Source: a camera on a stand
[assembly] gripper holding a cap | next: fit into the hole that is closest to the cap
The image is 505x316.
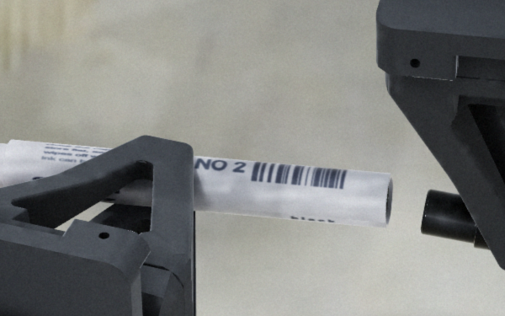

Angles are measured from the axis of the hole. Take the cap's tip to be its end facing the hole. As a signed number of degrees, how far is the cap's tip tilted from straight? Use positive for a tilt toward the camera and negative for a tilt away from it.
+4°
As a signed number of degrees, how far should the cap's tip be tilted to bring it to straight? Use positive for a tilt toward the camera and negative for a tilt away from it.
-4°
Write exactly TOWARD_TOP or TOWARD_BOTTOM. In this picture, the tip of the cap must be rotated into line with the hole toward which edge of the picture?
TOWARD_BOTTOM
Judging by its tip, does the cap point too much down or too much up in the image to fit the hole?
up
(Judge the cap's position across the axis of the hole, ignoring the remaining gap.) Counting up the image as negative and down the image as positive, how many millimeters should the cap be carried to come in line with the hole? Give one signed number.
-2 mm
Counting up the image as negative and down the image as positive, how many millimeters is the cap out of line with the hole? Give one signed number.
+2 mm
